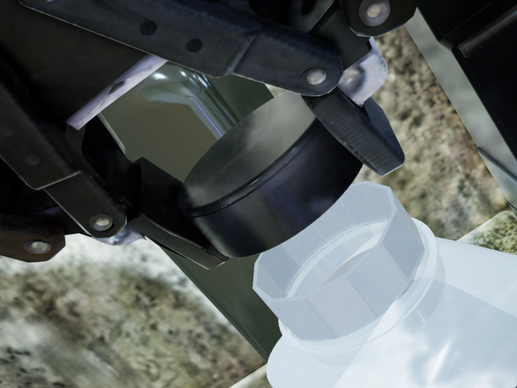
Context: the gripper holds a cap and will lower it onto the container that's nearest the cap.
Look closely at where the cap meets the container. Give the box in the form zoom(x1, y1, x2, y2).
zoom(120, 78, 430, 388)
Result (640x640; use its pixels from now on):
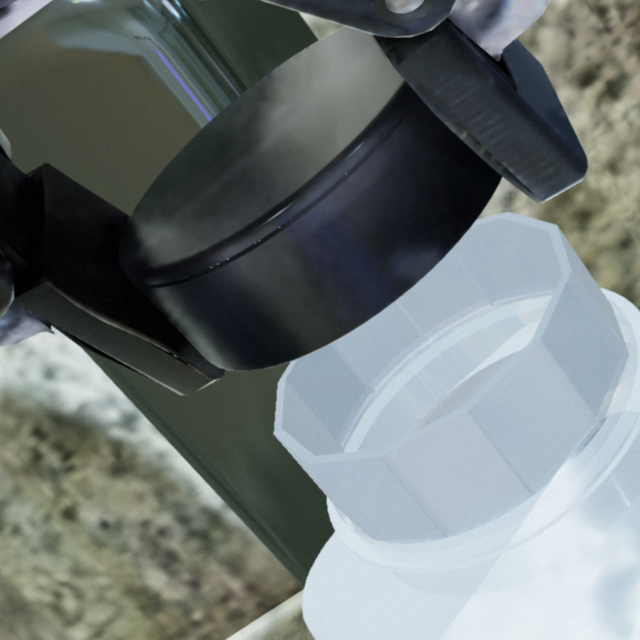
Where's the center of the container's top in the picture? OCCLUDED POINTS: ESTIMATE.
(413, 330)
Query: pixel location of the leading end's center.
(348, 232)
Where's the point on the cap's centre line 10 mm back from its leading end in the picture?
(307, 180)
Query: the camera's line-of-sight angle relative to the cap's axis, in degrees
68
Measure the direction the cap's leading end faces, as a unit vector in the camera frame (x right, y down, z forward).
[0.60, 0.72, 0.35]
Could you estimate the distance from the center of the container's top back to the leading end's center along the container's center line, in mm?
14.6
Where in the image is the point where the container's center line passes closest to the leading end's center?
(355, 255)
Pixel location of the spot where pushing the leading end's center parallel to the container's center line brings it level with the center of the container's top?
(404, 305)
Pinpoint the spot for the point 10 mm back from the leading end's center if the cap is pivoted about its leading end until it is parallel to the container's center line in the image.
(308, 180)
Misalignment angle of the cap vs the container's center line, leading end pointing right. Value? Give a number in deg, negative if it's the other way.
1
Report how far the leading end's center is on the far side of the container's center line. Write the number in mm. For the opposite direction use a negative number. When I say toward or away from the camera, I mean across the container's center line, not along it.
7.8
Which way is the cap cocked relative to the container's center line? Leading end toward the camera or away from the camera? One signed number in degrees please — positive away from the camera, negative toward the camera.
-1
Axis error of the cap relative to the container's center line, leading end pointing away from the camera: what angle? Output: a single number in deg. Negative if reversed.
-1
